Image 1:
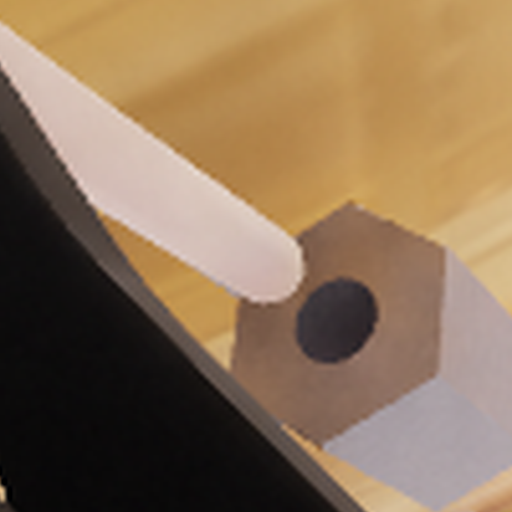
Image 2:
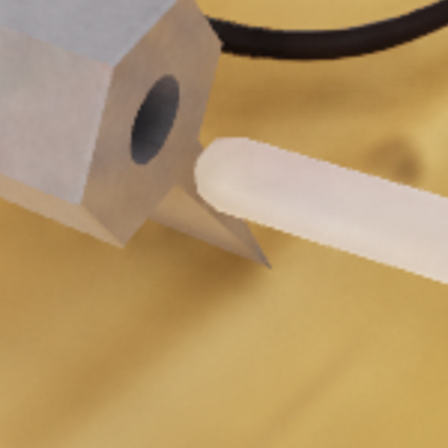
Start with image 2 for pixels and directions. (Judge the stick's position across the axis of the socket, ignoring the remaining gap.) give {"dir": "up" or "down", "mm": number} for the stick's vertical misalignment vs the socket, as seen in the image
{"dir": "down", "mm": 2.5}
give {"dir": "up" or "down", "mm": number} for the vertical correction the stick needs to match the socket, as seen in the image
{"dir": "up", "mm": 2.5}
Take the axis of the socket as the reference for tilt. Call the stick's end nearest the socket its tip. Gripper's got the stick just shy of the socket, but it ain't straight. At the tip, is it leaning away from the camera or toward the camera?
Away
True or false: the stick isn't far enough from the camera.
False
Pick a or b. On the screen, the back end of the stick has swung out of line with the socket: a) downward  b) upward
b
